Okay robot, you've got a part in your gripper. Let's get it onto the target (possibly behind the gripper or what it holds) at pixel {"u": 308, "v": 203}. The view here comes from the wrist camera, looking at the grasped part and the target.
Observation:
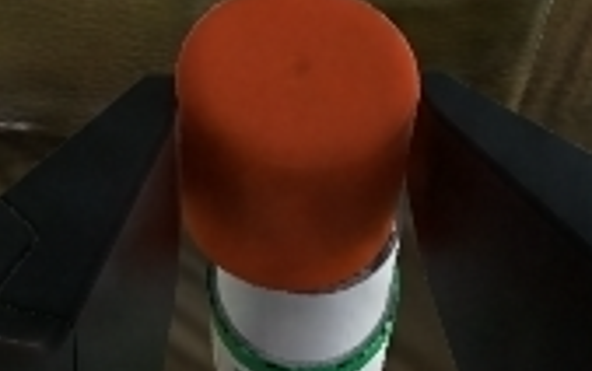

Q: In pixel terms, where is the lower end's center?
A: (288, 190)
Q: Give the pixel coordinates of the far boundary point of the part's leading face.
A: (294, 103)
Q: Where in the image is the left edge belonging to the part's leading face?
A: (181, 181)
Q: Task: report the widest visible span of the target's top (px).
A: 190 px
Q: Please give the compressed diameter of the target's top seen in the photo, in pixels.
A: 172 px
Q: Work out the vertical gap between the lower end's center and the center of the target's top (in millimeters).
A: 3 mm
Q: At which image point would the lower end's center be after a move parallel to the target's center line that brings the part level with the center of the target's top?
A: (288, 201)
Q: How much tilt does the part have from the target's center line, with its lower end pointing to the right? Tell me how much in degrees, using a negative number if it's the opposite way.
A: -1
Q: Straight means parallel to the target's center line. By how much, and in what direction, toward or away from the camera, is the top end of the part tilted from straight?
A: 3° away from the camera
